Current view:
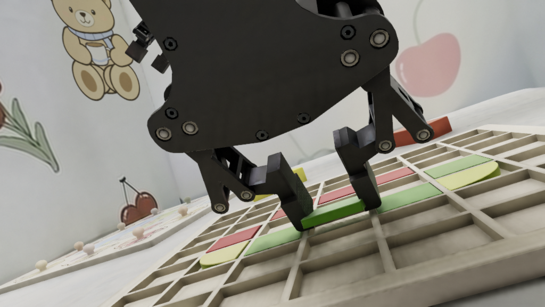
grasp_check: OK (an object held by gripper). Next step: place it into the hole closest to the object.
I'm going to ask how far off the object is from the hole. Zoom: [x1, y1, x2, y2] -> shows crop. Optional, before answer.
[270, 160, 400, 290]
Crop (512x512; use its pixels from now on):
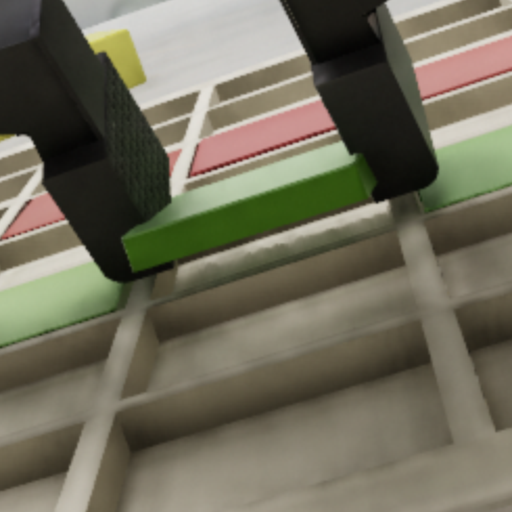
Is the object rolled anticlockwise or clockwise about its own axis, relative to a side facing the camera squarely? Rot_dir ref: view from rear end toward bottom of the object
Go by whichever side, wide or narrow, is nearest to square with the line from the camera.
Clockwise
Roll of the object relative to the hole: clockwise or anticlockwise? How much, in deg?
Clockwise, 6.6°
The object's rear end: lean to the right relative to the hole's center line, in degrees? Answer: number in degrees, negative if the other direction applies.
0.0
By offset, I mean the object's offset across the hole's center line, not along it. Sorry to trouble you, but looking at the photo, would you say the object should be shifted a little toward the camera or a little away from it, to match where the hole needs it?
away
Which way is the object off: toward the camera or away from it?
Toward the camera, 3.1 mm.
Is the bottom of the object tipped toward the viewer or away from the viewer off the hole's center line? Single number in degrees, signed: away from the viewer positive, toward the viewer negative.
-5.6
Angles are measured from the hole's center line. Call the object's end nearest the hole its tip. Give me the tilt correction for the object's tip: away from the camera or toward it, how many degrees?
Away from the camera, 5.6°
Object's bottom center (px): [266, 214]
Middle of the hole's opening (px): [271, 230]
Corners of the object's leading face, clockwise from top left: [131, 273], [182, 226], [389, 160], [368, 198]
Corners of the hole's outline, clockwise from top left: [167, 237], [380, 167], [395, 223], [147, 301]
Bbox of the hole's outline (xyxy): [147, 167, 395, 301]
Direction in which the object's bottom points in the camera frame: [0.34, 0.94, -0.07]
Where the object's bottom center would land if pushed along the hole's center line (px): [274, 236]
